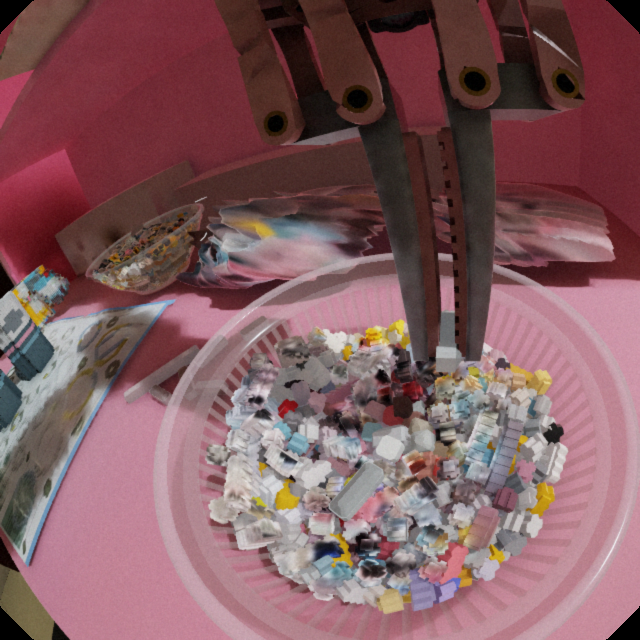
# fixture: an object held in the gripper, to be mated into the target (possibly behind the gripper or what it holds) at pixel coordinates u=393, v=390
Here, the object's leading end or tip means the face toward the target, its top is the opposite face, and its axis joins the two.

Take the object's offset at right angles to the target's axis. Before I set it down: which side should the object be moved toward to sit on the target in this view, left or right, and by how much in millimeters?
Left, 16.1 millimeters
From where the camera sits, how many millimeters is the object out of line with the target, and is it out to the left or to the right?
16.1 mm, to the right
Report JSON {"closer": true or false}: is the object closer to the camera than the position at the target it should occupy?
{"closer": false}
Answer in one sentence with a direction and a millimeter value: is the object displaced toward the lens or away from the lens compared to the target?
It is displaced 11.4 mm away from the lens.
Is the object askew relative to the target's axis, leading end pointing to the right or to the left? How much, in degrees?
Right, 4°
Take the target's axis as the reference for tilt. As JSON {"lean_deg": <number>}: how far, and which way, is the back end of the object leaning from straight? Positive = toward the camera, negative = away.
{"lean_deg": -6}
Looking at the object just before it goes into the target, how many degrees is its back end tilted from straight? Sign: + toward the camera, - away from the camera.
-6°
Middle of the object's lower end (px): (449,350)
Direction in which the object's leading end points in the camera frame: [0.26, 0.81, 0.52]
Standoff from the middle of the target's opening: 4.8 mm
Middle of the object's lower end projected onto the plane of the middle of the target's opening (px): (447,360)
